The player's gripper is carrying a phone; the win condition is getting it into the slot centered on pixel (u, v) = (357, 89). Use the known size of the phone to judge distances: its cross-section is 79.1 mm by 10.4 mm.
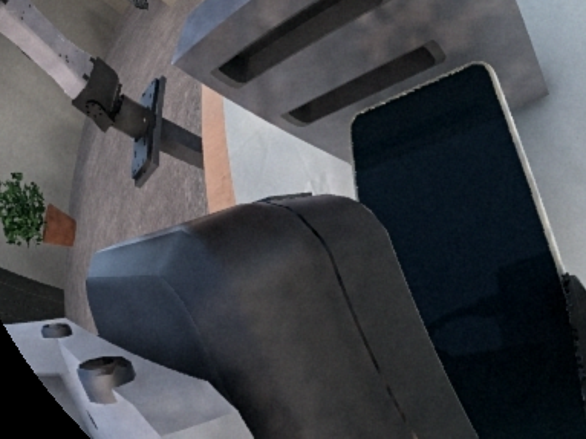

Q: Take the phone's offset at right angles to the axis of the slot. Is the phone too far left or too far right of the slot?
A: right
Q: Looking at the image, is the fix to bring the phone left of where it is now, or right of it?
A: The fix is to bring it left.
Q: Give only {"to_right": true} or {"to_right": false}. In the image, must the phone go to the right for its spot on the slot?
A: {"to_right": false}
